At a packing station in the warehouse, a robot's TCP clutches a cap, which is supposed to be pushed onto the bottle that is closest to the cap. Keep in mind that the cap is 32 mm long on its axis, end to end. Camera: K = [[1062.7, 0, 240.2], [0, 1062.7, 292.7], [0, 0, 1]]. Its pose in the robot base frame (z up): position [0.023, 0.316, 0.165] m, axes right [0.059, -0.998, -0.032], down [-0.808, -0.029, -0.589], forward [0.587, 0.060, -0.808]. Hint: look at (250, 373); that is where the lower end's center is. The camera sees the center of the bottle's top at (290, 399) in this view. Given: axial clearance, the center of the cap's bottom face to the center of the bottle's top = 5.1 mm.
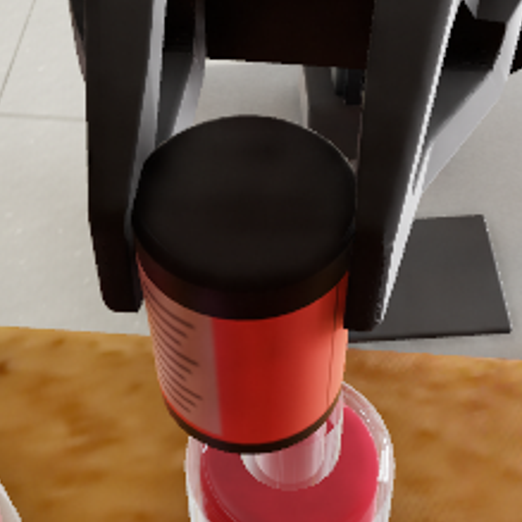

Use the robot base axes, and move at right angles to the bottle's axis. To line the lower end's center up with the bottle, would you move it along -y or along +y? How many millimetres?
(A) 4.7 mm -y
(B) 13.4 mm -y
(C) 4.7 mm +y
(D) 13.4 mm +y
A
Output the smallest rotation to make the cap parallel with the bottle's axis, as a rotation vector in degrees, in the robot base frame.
[0, -1, 0]
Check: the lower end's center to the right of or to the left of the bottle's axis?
left
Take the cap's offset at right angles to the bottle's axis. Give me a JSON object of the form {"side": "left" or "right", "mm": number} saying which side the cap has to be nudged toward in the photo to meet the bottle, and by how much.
{"side": "right", "mm": 4.6}
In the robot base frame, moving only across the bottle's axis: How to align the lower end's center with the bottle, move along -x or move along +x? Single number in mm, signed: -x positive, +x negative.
0.5
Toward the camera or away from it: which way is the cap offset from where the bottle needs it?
Away
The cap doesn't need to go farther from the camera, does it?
No, it doesn't.
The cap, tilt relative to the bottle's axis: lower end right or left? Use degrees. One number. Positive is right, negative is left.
0
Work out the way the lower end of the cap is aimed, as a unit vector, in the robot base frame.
[-0.01, 0.01, -1.00]
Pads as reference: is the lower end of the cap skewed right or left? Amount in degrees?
1° right
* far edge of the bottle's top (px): (288, 354)
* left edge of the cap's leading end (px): (159, 374)
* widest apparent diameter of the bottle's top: 108 px
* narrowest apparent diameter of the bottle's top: 92 px
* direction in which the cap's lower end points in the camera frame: [0.02, 0.60, 0.80]
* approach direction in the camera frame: [0.03, 0.59, 0.81]
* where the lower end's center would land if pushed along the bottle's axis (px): (251, 395)
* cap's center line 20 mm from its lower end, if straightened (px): (246, 270)
